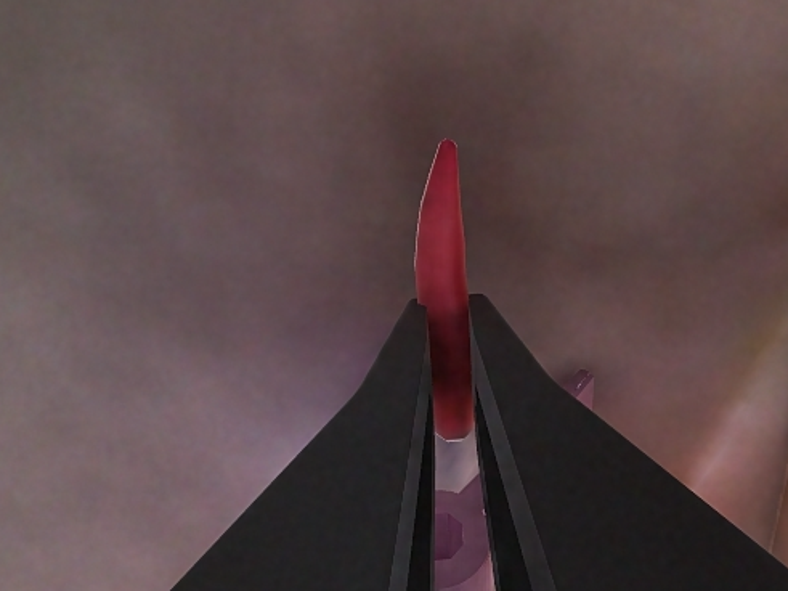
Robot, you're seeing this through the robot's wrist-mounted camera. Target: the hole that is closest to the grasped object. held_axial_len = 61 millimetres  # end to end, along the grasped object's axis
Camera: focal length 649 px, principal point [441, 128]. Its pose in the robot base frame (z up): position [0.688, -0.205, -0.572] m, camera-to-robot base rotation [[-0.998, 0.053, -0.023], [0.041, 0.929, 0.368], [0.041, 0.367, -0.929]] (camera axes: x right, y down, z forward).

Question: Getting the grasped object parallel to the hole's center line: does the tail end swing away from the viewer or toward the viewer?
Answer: Away
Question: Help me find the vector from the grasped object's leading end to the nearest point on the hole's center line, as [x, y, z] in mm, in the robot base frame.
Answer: [4.1, 0.0, -3.1]
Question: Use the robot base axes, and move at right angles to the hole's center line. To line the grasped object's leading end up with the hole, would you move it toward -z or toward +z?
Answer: -z
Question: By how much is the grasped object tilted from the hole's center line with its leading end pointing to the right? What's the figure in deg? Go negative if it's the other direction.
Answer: 0.9
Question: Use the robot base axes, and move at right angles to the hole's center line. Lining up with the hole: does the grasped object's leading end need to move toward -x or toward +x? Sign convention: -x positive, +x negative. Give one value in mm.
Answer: -4.1
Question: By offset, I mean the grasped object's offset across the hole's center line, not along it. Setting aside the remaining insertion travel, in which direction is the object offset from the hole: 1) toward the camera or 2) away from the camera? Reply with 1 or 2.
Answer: 1
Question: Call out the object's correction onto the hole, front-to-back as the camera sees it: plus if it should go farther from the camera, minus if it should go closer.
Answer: +3.1 mm
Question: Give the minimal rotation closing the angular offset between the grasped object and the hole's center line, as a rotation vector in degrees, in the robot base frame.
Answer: [2, 0, -1]
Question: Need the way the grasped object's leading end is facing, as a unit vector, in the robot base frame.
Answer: [-0.02, 1.00, -0.04]
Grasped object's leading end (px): [454, 433]
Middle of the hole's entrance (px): [438, 535]
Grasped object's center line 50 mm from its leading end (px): [439, 202]
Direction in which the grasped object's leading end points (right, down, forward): [0.05, 0.91, 0.40]
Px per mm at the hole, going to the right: 4.8
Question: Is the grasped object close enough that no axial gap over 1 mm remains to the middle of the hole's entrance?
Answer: No
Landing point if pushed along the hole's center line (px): [459, 548]
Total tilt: 2.4°
